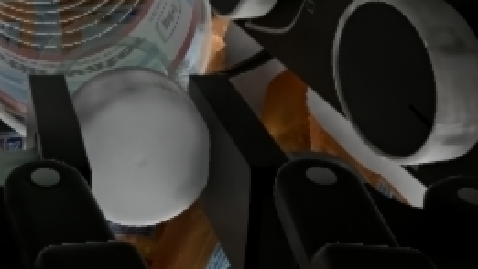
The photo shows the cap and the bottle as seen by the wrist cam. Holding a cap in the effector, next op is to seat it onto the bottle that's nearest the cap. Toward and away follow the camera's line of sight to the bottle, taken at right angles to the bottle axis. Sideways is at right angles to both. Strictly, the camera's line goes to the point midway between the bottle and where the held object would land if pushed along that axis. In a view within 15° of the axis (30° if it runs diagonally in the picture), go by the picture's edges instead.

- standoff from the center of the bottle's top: 13.1 mm
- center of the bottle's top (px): (115, 99)
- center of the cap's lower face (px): (128, 133)
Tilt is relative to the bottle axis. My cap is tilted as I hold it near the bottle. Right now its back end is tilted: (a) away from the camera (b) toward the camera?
b
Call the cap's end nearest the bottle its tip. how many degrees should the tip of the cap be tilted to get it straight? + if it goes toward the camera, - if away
+6°
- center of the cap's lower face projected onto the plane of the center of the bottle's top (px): (114, 99)
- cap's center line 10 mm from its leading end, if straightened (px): (141, 163)
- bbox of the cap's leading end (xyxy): [58, 66, 199, 198]
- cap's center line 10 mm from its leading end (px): (139, 157)
